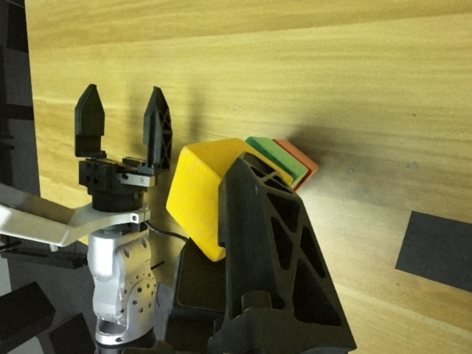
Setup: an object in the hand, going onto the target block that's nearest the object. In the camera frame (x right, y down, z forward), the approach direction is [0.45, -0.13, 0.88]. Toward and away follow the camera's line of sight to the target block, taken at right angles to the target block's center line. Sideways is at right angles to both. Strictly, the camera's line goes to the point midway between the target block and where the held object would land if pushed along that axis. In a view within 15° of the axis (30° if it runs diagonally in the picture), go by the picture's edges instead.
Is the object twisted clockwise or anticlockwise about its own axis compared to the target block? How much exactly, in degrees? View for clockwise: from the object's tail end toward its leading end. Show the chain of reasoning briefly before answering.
Across its leading end, its midline runs from (227, 164) to (277, 207)
Matched to the target block, that would run from (228, 161) to (275, 209)
So it's rolled about 6° anticlockwise
Final answer: anticlockwise, 6°
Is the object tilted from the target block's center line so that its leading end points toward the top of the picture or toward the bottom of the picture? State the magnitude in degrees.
0°
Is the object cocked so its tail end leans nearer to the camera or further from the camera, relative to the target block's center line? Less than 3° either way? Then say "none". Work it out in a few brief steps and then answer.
If it were straight, the object would be seen about 25° from end-on
It's seen about 39° from end-on
Its tail end leans 39 - 25 = 14° further from the camera, so its leading end points nearer to the camera
Final answer: further
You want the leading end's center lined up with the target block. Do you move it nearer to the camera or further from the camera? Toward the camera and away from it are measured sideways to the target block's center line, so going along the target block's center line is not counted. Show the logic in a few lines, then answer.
Leading end at (250, 184), target block at (253, 180)
Gap along the axis ≈ 13.8 mm
Pushed straight on, it lands at (259, 180)
Its miss has a component of 5.5 px nearer to the camera
Scale that way ≈ 1.45 px/mm
Offset = 5.5 / 1.45 = 3.8 mm
Final answer: further
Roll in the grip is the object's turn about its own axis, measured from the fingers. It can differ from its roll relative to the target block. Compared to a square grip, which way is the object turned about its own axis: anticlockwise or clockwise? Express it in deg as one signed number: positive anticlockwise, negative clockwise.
7
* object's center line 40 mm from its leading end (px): (198, 206)
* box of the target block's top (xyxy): [215, 135, 298, 223]
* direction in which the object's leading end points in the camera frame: [0.63, -0.22, 0.74]
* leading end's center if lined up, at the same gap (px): (244, 183)
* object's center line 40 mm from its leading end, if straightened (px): (212, 199)
